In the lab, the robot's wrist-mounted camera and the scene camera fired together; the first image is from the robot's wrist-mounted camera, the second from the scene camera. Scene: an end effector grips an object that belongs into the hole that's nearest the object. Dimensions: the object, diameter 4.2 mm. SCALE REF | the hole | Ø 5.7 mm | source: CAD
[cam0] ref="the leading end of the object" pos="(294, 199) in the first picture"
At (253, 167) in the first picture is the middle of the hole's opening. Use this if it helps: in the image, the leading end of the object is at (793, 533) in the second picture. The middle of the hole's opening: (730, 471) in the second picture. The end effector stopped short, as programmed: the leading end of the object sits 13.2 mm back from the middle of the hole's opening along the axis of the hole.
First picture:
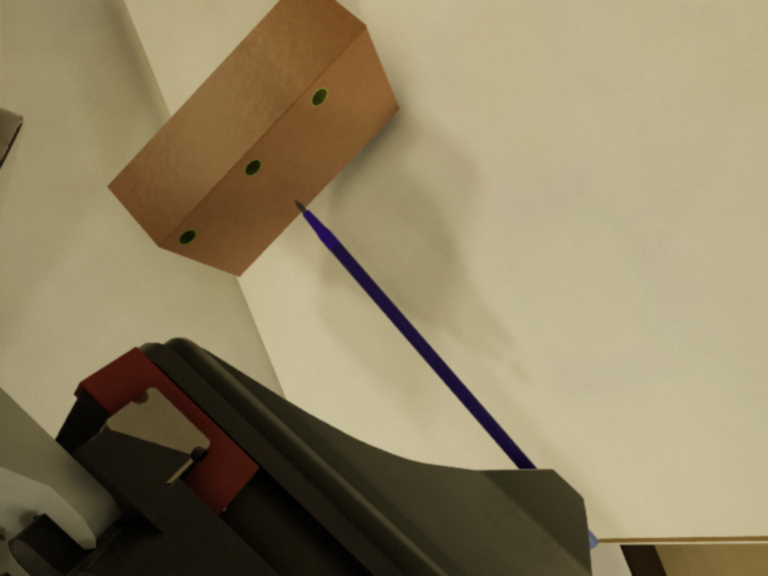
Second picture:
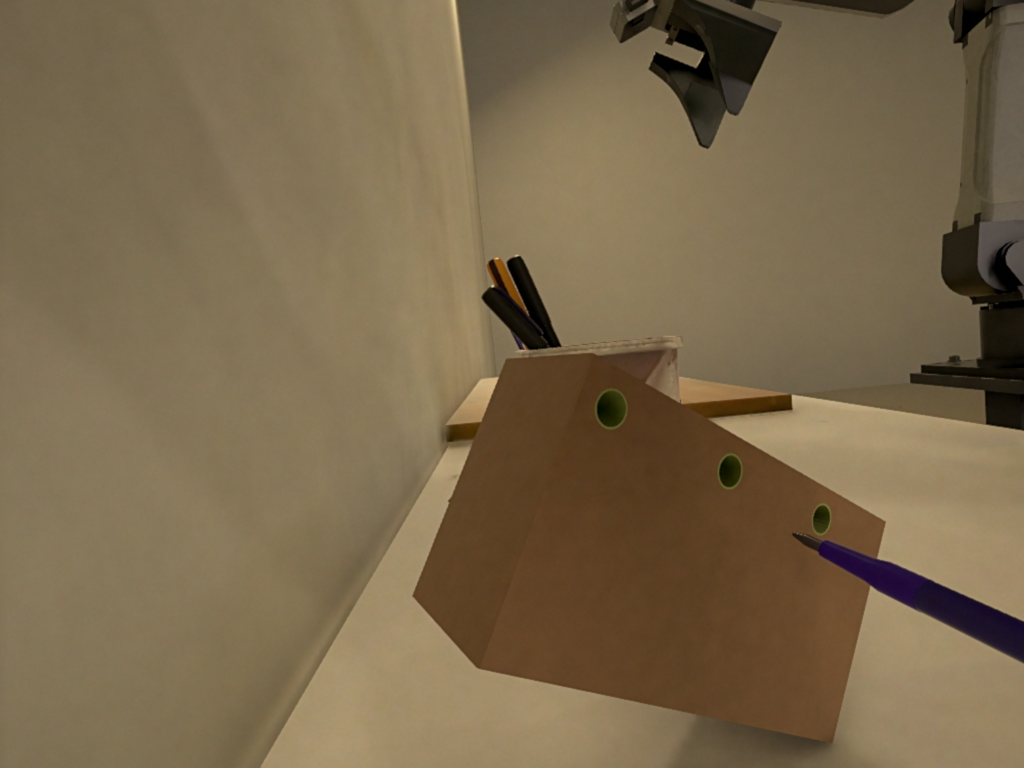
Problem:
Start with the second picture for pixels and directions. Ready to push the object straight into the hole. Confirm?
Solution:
No. Swing the object's back end 9 degrees toward the top of the picture and 6 degrees further from the camera, pivoting on its leading end. Shift the object 7.7 mm toward the top of the picture. Then guide it straight in.

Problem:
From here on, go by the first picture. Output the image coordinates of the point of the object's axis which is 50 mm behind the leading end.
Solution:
(401, 323)

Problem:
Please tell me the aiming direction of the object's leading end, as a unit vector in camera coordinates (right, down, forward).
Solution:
[-0.65, -0.75, 0.11]

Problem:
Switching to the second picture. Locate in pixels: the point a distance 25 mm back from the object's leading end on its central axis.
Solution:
(977, 620)

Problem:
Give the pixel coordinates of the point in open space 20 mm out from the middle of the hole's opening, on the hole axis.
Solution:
(844, 491)

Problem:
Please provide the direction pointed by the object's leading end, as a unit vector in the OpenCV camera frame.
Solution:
[-0.34, -0.13, 0.93]

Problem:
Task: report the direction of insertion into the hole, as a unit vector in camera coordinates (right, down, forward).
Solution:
[-0.47, -0.01, 0.88]

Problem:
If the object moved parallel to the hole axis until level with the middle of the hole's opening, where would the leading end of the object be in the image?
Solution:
(724, 515)

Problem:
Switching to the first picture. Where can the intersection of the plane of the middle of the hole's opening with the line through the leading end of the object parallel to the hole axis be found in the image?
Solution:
(267, 173)
